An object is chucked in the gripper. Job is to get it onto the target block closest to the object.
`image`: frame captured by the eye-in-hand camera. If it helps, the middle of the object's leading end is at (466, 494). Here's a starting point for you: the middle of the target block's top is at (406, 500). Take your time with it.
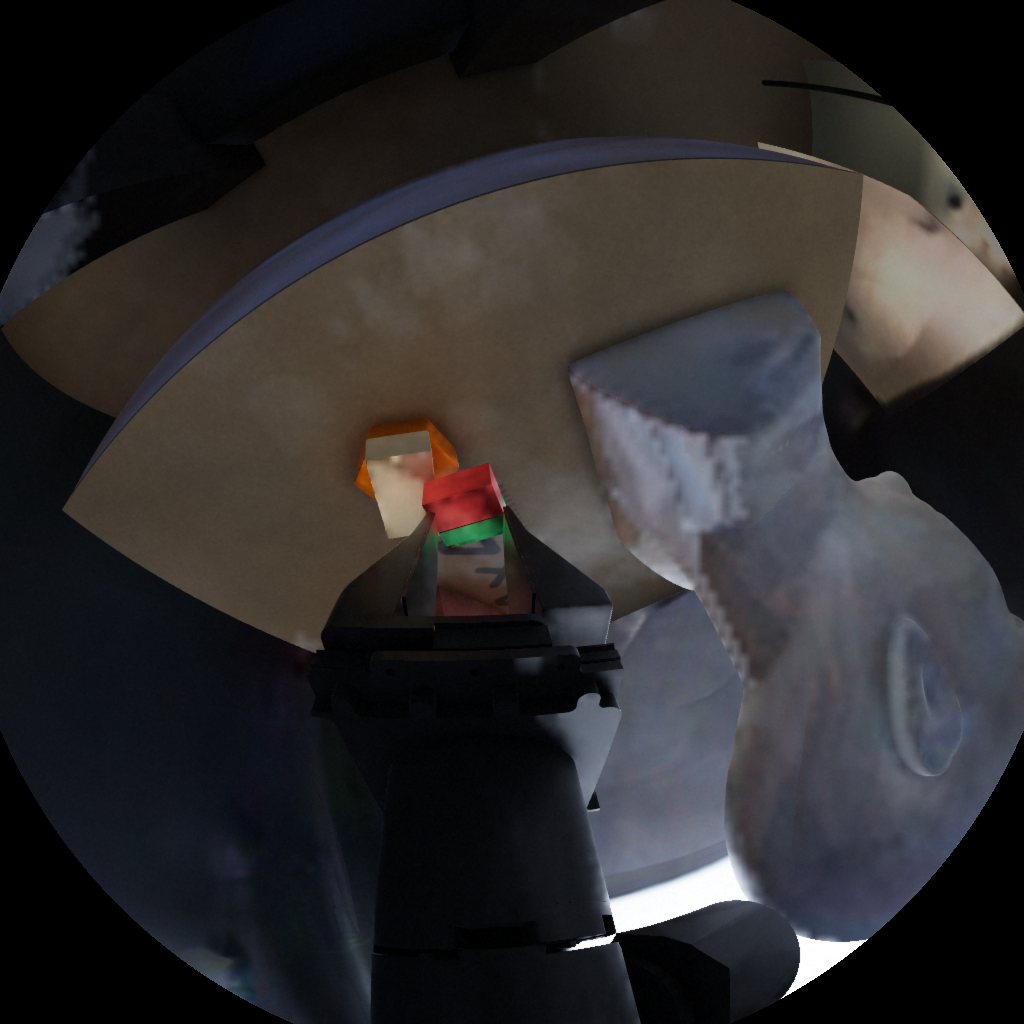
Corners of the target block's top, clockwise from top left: (364, 460), (432, 450), (441, 531), (388, 540)
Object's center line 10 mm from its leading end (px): (466, 508)
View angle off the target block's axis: 48°
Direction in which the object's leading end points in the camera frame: [-0.12, -0.67, 0.74]
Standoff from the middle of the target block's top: 5 mm
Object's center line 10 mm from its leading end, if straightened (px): (469, 510)
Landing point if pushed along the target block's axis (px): (464, 487)
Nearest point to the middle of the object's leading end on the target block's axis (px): (407, 507)
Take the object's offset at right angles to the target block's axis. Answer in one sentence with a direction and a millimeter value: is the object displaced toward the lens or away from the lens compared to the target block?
It is displaced 2 mm toward the lens.
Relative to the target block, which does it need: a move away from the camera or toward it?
away
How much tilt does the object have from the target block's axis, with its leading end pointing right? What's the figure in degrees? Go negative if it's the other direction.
8
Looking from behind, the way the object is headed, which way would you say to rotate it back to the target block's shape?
Clockwise.
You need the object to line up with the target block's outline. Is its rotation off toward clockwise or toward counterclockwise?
It's off toward counterclockwise.
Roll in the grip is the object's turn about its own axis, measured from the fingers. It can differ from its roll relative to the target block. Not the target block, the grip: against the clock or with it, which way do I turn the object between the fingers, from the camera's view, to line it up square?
with
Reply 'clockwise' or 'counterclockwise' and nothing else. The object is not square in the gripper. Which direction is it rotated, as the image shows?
counterclockwise
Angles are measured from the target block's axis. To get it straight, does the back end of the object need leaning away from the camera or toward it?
Away from the camera
